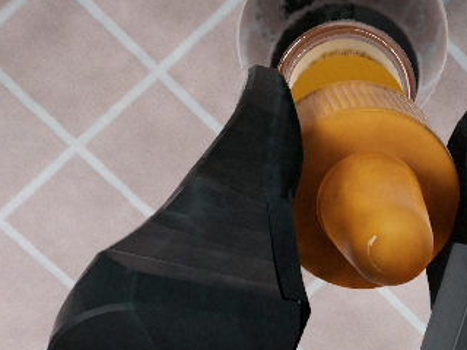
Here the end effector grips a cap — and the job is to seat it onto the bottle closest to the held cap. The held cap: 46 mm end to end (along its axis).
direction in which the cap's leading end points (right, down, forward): [-0.20, -0.20, 0.96]

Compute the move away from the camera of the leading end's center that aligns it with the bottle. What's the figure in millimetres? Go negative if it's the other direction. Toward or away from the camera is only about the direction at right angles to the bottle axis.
+2

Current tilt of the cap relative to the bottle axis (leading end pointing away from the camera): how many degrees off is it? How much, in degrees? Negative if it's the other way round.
+4

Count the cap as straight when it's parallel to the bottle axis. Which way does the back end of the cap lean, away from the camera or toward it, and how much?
Toward the camera, 4 degrees.
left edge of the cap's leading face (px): (259, 177)
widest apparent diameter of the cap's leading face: 184 px
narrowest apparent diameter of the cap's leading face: 175 px
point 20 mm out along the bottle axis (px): (347, 144)
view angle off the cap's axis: 16°
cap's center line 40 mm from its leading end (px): (388, 242)
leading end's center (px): (352, 170)

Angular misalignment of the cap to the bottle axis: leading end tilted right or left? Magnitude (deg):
left, 6°

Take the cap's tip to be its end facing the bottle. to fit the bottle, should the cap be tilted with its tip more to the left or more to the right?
right
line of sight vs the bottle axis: 17°

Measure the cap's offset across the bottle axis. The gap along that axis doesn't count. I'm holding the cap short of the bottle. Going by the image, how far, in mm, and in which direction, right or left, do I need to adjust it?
1 mm, left
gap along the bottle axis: 39 mm
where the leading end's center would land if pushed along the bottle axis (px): (349, 106)
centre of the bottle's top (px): (346, 114)
